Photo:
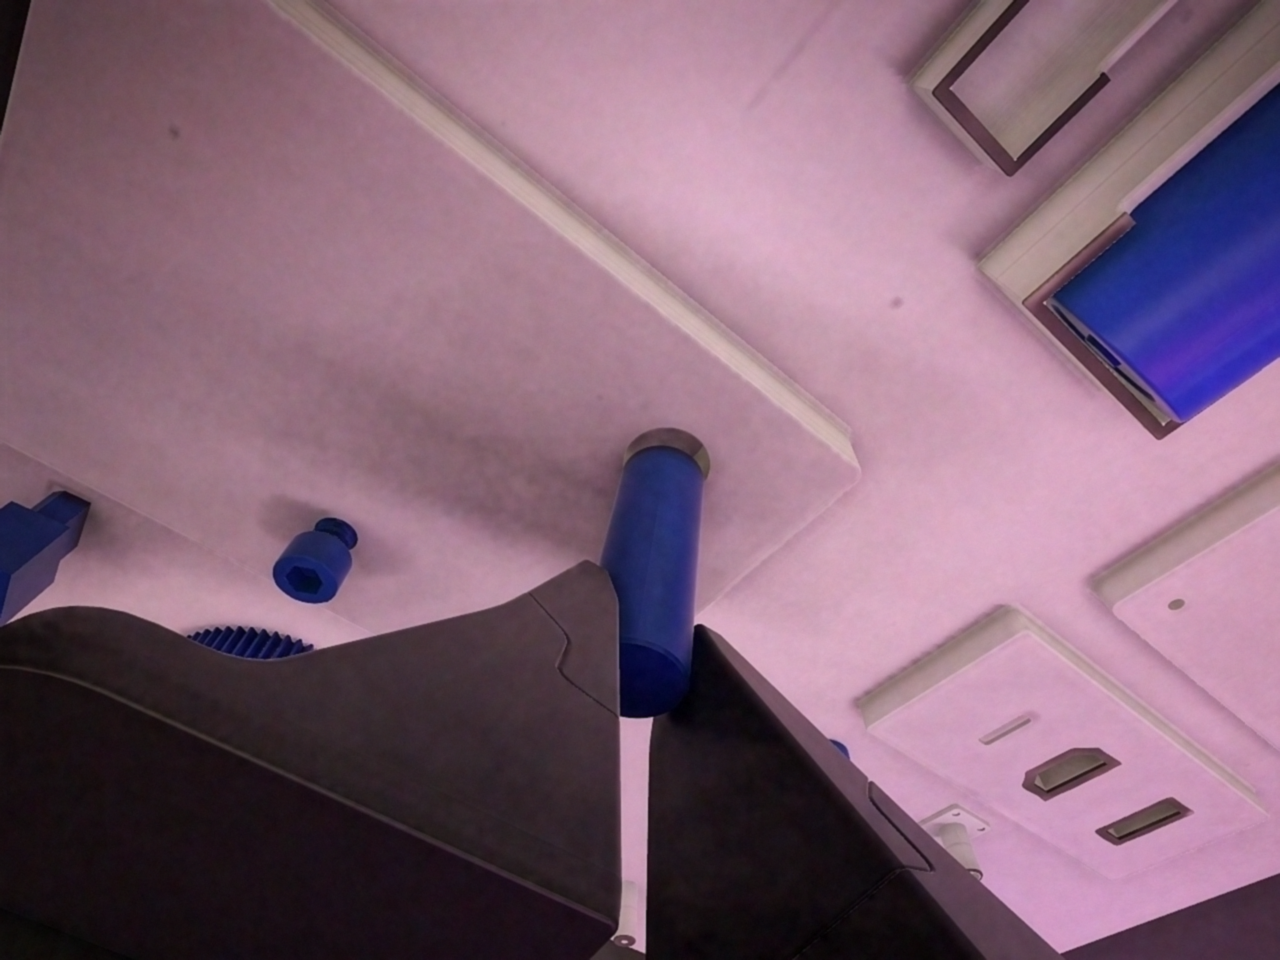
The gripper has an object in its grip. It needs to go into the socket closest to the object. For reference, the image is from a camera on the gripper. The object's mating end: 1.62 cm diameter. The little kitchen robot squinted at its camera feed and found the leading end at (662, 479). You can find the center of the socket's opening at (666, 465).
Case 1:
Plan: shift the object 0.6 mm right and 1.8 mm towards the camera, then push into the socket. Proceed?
No. Tilt the object's back end 4° right, pivoting on its leading end. Then make that move, and slide it straight in.
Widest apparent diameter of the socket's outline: 86 px
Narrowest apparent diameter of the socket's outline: 72 px
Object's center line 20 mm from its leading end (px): (652, 544)
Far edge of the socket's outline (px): (665, 501)
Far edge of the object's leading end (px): (662, 513)
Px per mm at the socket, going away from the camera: 4.3
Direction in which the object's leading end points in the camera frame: [0.12, -0.55, 0.82]
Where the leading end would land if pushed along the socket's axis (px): (663, 473)
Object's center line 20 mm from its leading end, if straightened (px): (661, 544)
